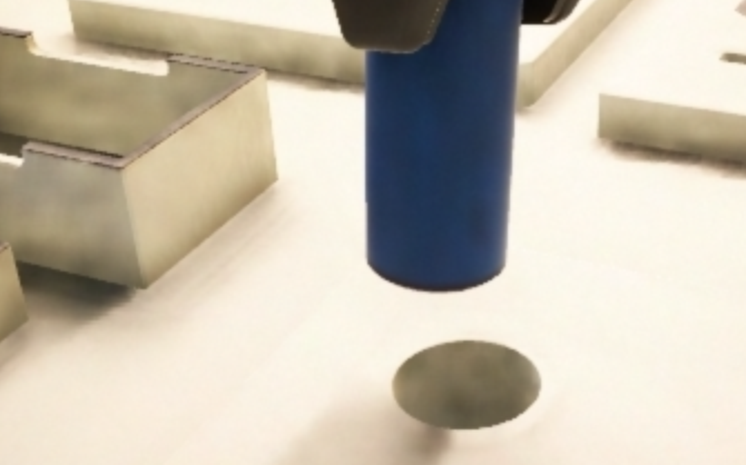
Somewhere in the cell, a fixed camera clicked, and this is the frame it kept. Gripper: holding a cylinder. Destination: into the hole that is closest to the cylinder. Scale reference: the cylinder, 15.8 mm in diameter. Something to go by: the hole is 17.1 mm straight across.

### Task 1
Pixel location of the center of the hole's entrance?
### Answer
x=466, y=382
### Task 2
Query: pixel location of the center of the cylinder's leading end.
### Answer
x=436, y=260
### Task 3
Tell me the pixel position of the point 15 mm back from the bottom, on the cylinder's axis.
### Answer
x=439, y=136
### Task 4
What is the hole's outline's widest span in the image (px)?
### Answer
148
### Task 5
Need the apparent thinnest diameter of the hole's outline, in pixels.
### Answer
88
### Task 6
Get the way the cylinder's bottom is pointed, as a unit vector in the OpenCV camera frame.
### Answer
[-0.05, 0.86, 0.50]
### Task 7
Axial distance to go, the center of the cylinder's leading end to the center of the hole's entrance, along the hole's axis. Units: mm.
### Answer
14.3 mm
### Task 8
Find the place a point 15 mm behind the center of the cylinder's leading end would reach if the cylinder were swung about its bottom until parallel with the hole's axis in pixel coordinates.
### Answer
x=430, y=139
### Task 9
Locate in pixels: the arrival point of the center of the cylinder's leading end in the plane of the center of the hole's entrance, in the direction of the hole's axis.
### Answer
x=441, y=363
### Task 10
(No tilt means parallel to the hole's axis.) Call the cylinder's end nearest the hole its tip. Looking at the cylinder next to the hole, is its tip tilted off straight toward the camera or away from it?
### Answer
Its tip is tilted off toward the camera.
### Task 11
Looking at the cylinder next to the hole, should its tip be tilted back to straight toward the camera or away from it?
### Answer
Its tip should be tilted back away from the camera.
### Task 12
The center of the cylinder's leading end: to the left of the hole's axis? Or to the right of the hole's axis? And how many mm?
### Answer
2.9 mm left
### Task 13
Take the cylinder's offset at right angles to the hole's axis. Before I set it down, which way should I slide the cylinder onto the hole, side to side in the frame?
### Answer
Right
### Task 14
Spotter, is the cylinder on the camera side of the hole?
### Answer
No
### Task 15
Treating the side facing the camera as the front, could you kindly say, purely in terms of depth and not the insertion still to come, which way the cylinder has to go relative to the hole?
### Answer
Toward the front
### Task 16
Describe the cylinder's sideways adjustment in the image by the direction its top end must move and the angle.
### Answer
Left, 3.7°
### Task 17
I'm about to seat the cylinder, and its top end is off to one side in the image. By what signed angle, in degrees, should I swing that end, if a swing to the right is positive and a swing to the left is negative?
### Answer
-3.7°
